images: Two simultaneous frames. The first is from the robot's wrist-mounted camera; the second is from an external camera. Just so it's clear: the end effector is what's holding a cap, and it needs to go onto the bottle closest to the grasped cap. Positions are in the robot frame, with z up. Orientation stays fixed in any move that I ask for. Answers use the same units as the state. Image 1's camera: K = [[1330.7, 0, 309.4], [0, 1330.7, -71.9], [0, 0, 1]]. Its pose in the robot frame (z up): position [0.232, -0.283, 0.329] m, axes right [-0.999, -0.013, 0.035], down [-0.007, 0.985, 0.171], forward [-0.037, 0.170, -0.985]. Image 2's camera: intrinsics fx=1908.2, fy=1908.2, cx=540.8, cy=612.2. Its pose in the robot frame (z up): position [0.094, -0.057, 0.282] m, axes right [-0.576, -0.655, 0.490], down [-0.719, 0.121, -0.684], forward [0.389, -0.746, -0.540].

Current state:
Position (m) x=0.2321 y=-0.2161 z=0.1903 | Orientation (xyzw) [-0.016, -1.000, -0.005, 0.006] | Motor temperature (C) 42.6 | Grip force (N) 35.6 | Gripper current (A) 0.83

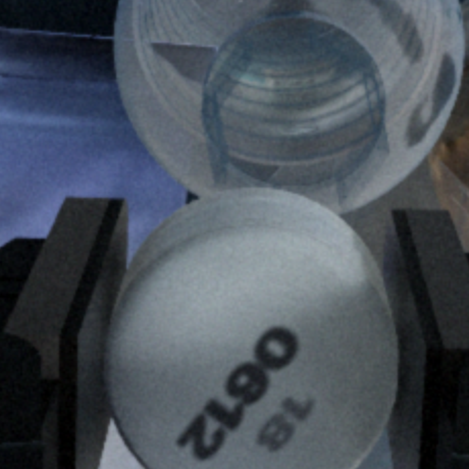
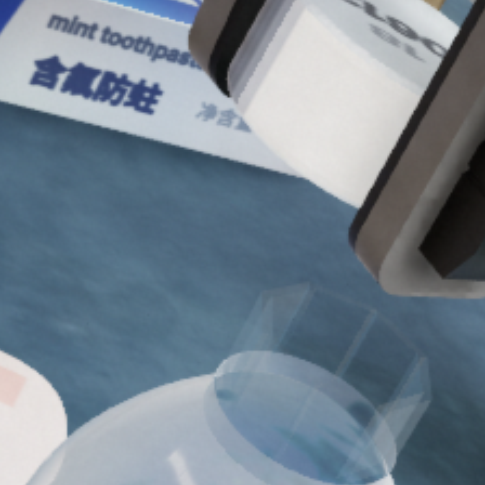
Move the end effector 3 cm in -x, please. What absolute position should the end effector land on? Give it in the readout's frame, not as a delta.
x=0.2021 y=-0.2161 z=0.1903
